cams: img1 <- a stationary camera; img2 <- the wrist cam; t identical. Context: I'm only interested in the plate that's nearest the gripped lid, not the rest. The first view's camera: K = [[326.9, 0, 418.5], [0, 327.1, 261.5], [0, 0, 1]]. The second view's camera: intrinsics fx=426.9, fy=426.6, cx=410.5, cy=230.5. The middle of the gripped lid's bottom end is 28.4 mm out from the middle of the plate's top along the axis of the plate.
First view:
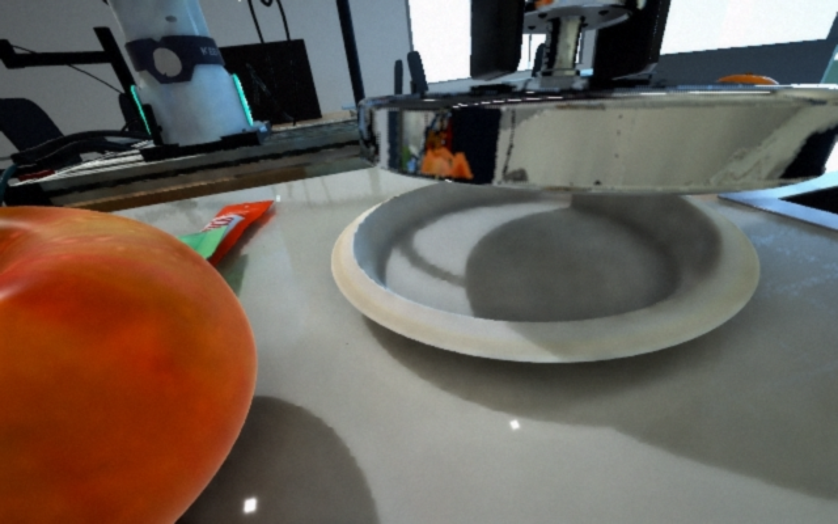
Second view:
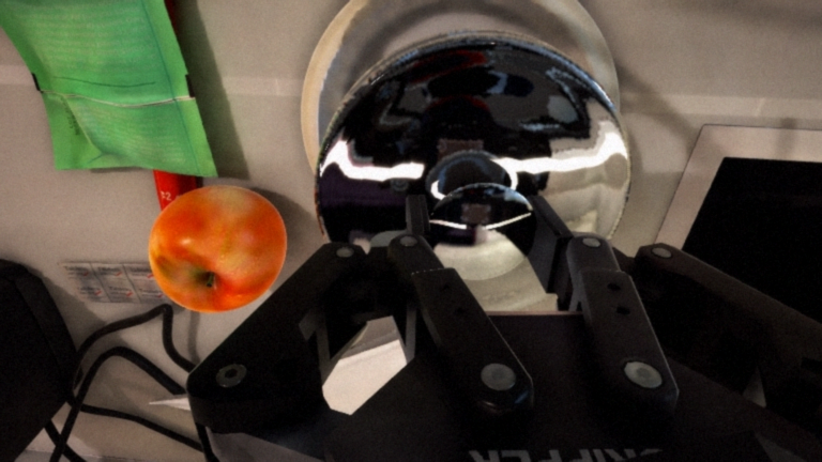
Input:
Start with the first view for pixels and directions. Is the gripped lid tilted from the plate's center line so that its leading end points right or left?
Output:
left
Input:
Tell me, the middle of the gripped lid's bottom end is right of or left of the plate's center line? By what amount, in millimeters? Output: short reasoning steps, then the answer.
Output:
Leading end at (545, 151), plate at (514, 219)
Gap along the axis ≈ 28.4 mm
Pushed straight on, it lands at (540, 225)
Its miss has a component of 26.2 px right
Scale that way ≈ 2.58 px/mm
Offset = 26.2 / 2.58 = 10.2 mm
So: 10.2 mm right
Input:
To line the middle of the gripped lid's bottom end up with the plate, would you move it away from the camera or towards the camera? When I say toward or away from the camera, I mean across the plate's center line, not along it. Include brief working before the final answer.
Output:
The first view: leading end at (545, 151), plate at (514, 219)
The second view: leading end at (466, 188), plate at (455, 141)
Let g be the gap along the axis, d the offset away from the first view's camera, and s the offset to the right in the first view
s ≈ 10.2 mm
In the first view it looks 23.5 mm out along the axis: 0.92 g + 0.4 d - 0.02 s = 23.5
In the second view it looks 20.3 mm out along the axis: 0.37 g - 0.77 d + 0.52 s = 20.3
Solving: g = 28.3 mm, d = -5.9 mm
So: away
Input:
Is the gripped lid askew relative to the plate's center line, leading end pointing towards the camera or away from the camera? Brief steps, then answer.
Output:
If it were straight, the gripped lid would be seen about 77° from end-on
It's seen about 83° from end-on
Its back end leans 83 - 77 = 6° away from the camera, so its leading end points towards the camera
So: towards
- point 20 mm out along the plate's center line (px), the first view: (515, 171)
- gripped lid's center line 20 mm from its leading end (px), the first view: (555, 87)
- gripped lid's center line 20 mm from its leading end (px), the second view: (473, 209)
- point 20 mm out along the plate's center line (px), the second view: (455, 158)
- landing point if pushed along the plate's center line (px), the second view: (465, 162)
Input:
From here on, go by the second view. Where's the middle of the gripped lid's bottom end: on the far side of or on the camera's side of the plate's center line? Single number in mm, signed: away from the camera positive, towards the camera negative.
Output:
+10.8
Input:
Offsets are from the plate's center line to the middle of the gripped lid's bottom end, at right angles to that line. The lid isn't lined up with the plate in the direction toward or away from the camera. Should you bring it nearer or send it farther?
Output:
Nearer
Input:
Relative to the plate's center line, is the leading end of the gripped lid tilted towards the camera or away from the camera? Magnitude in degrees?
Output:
2° away
